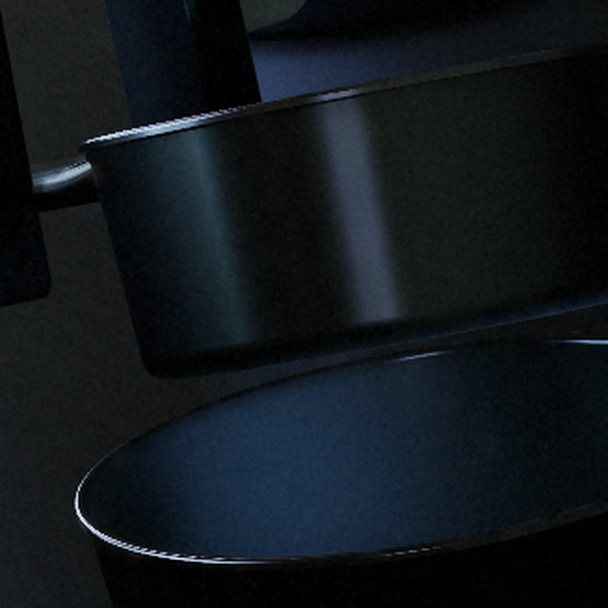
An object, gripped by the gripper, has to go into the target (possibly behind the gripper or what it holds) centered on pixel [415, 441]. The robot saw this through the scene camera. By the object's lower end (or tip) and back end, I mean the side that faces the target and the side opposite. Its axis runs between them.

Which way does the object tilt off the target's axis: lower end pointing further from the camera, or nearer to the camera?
nearer
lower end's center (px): [400, 336]
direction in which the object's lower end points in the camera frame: [0.18, 0.98, -0.01]
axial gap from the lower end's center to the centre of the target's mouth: 11.4 mm
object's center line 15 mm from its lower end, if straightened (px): [376, 198]
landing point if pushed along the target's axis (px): [419, 441]
